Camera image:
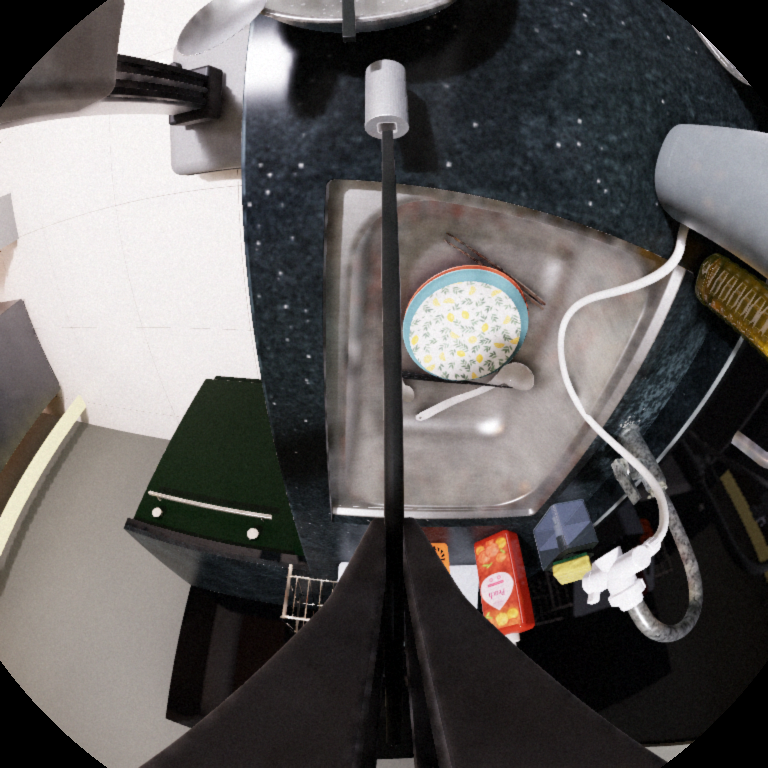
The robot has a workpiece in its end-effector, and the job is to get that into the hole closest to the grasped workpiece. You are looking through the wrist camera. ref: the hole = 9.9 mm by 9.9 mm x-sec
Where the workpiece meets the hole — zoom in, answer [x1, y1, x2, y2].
[310, 80, 430, 200]
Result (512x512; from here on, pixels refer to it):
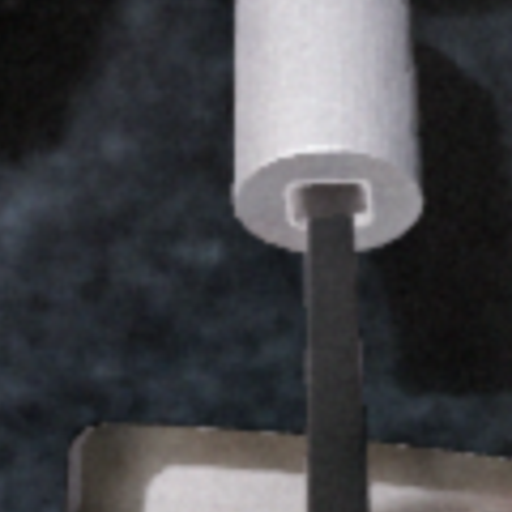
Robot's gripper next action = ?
Tilt the workpiece's tail end 30 degrees away from the viewer, pivoting on its leading end. Move the workpiece 9 mm away from the viewer. Then push it straight in.
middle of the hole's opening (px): (329, 204)
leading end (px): (331, 232)
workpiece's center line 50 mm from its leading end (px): (336, 421)
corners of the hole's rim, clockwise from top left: (288, 185), (364, 181), (367, 223), (295, 226)
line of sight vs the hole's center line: 52 degrees
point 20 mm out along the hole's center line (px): (331, 316)
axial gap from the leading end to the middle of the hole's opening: 12 mm
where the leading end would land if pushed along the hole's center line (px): (329, 163)
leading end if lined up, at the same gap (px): (330, 272)
